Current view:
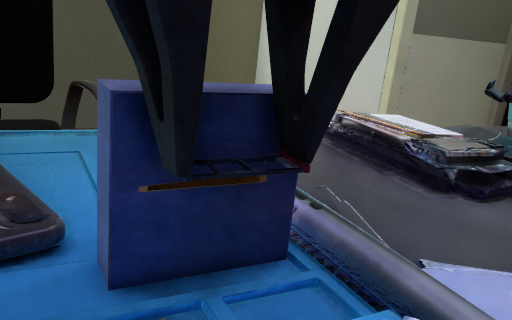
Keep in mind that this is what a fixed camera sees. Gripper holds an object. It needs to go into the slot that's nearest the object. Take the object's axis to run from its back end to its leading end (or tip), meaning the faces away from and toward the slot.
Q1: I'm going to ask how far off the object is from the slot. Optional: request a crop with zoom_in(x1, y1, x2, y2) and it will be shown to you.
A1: zoom_in(100, 20, 320, 240)
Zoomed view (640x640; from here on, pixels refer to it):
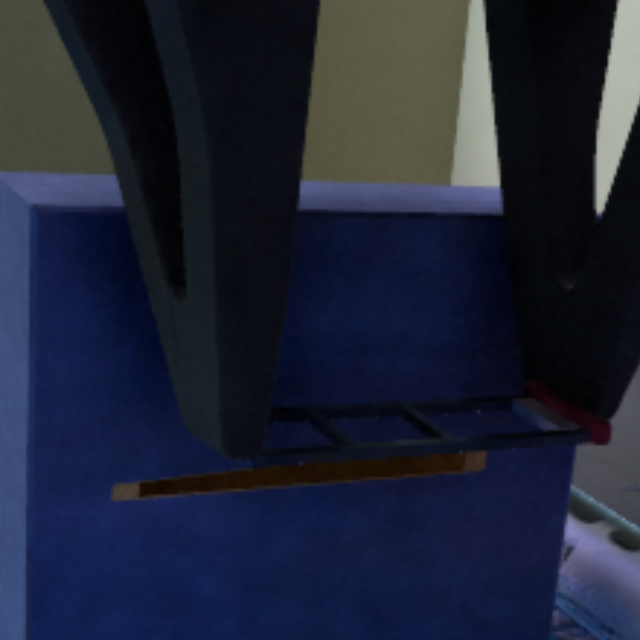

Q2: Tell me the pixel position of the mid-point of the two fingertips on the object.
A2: x=409, y=432

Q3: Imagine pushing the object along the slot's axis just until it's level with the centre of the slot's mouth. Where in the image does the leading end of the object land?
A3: x=343, y=371

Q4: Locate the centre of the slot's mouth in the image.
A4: x=312, y=469

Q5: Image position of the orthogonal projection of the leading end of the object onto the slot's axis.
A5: x=347, y=501

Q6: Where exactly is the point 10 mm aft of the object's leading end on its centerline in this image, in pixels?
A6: x=420, y=426

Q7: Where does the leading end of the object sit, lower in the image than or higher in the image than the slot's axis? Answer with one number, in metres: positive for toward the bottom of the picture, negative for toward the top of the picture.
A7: -0.0117

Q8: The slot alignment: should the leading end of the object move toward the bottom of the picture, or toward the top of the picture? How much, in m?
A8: 0.0117 m down

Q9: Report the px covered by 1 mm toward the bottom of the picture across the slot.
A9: 7.7

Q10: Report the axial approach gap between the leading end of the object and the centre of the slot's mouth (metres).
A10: 0.0107

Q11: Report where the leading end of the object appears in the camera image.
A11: x=381, y=398
